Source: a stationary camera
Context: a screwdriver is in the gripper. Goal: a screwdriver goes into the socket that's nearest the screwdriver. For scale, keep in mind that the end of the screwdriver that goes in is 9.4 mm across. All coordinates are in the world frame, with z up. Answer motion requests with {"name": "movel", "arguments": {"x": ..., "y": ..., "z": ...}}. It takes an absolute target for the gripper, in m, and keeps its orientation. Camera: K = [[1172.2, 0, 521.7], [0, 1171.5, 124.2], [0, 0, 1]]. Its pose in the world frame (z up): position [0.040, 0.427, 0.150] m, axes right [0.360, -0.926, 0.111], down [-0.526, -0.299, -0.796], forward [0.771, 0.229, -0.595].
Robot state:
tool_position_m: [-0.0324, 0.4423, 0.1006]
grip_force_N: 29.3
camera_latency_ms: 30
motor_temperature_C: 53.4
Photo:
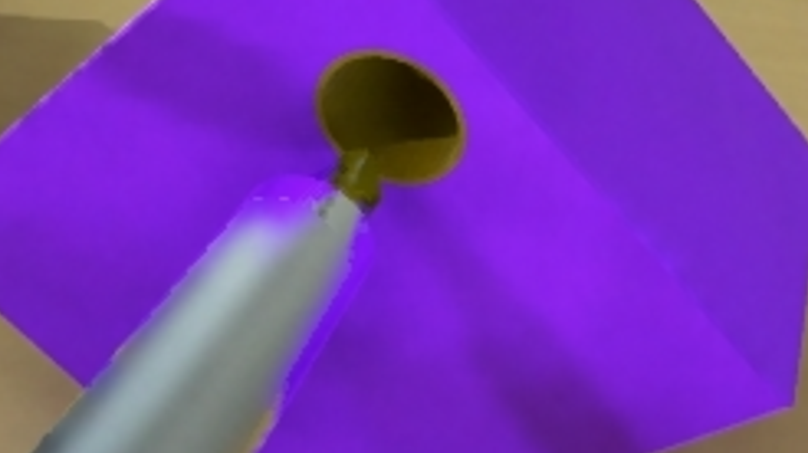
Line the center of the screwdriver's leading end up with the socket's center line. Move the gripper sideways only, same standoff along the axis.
{"name": "movel", "arguments": {"x": -0.0323, "y": 0.4411, "z": 0.1035}}

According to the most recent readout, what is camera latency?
30 ms
